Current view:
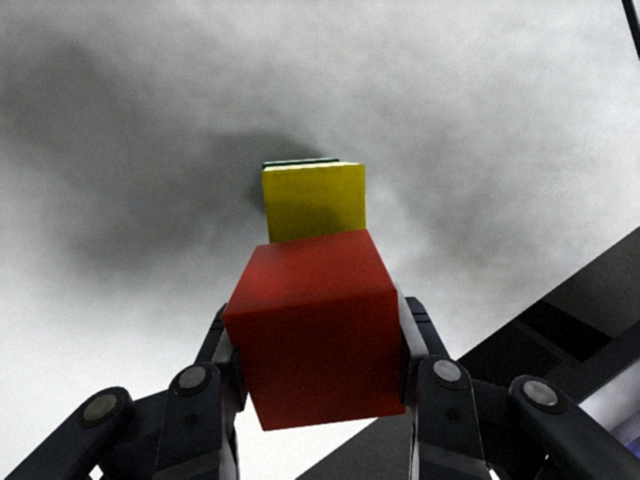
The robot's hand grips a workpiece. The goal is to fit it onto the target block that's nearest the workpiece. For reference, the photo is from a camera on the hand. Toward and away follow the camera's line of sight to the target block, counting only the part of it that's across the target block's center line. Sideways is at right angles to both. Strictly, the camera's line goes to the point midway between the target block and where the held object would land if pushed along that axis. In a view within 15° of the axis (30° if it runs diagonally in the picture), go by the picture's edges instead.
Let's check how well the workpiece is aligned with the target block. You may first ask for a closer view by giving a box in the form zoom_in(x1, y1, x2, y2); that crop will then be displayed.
zoom_in(40, 70, 420, 450)
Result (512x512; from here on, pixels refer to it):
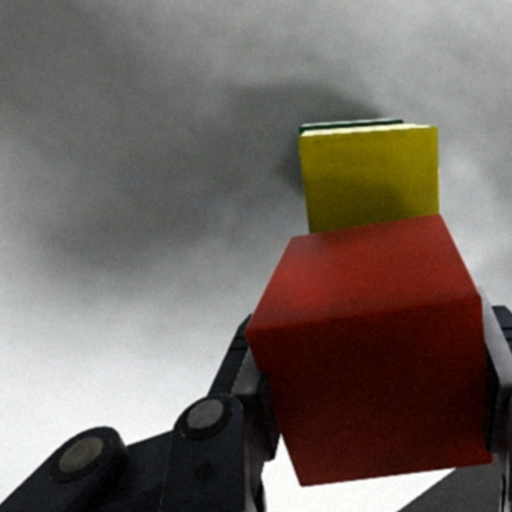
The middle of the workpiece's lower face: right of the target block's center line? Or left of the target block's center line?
Left
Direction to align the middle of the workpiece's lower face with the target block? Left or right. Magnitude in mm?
Right, 11 mm
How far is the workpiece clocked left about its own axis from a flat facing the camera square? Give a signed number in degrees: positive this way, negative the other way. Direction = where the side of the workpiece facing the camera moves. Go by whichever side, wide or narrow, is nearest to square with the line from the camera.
8
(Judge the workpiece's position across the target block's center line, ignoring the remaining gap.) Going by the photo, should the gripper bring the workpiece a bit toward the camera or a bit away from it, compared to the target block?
A bit toward the camera, 25 mm.
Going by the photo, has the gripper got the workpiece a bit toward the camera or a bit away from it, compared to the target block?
A bit away from the camera, 25 mm.
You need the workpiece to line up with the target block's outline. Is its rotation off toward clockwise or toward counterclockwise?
It's off toward counterclockwise.
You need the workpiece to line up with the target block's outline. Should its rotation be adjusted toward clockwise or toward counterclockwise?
It should be adjusted toward clockwise.
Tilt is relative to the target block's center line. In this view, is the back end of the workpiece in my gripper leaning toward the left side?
Yes
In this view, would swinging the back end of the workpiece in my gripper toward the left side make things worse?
Yes
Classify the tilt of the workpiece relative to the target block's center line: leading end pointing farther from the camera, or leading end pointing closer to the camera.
Closer
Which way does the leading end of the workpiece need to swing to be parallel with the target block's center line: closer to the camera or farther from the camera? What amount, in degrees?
Farther, 3 degrees
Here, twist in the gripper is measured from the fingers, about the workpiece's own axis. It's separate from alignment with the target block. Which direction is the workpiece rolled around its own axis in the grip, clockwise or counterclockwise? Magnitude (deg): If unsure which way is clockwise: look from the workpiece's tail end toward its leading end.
Counterclockwise, 7 degrees
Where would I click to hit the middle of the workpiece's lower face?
(377, 289)
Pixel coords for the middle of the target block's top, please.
(374, 200)
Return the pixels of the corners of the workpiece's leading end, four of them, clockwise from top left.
(289, 236), (441, 212), (454, 337), (322, 356)
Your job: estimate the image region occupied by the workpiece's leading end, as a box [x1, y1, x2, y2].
[289, 212, 454, 356]
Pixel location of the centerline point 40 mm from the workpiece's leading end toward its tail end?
(379, 375)
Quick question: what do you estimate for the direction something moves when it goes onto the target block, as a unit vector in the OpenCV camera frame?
[-0.14, -0.28, 0.95]
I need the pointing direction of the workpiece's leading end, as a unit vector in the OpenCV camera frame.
[-0.01, -0.38, 0.92]
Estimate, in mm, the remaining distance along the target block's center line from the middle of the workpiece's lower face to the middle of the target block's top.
Unclear when looking along the axis: roughly 5 to 20 mm. A look from the side would settle it.
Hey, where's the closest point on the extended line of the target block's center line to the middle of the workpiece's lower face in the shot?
(380, 211)
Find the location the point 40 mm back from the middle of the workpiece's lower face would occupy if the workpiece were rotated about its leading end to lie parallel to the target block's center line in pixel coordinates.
(399, 360)
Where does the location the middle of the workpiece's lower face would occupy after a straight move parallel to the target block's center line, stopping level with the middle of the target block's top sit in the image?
(371, 271)
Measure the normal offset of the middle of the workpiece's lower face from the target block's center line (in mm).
28 mm
